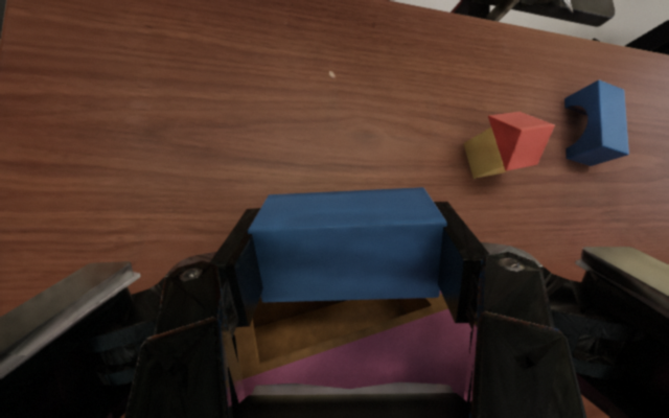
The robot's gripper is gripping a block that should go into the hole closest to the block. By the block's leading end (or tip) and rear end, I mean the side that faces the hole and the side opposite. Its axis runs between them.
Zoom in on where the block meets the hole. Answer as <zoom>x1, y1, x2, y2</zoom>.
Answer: <zoom>180, 88, 510, 418</zoom>
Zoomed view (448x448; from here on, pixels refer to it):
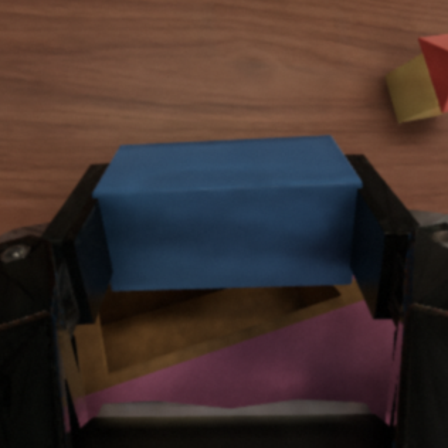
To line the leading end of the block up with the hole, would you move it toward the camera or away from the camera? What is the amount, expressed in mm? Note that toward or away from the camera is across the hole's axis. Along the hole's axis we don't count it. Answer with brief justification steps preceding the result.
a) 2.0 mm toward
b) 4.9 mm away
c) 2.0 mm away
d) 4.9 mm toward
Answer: Leading end at (229, 253), hole at (211, 289)
Gap along the axis ≈ 10.6 mm
Pushed straight in, it lands at (230, 283)
Its miss has a component of 4.9 px away from the camera
Scale that way ≈ 2.4 px/mm
Offset = 4.9 / 2.4 = 2.0 mm
Answer: a
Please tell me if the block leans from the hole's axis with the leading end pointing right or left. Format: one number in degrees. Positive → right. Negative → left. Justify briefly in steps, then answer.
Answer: Leading end at (229, 253)
20 mm back along its center line: (226, 190)
If it were straight, that would be at (226, 190)
The difference has a component of 0.6 px left
At about 3.88 px/mm, that's 0.6 / 3.88 = 0.2 mm
Its rear end leans asin(0.2 / 20) = 1° that way, so its leading end points right
Answer: 1
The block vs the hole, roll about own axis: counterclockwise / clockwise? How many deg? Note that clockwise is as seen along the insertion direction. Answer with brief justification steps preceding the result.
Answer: Across its leading end, its midline runs from (123, 256) to (337, 249)
Matched to the hole, that would run from (122, 283) to (321, 227)
So it's rolled about 22° clockwise
Answer: Clockwise, 22 degrees
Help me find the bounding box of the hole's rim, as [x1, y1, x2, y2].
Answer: [91, 232, 342, 374]
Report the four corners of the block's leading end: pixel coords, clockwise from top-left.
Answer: (133, 228), (325, 221), (352, 286), (110, 292)
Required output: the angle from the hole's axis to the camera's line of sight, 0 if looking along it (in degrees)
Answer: 48 degrees
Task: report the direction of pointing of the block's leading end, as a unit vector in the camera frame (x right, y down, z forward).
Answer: [0.06, 0.90, 0.42]
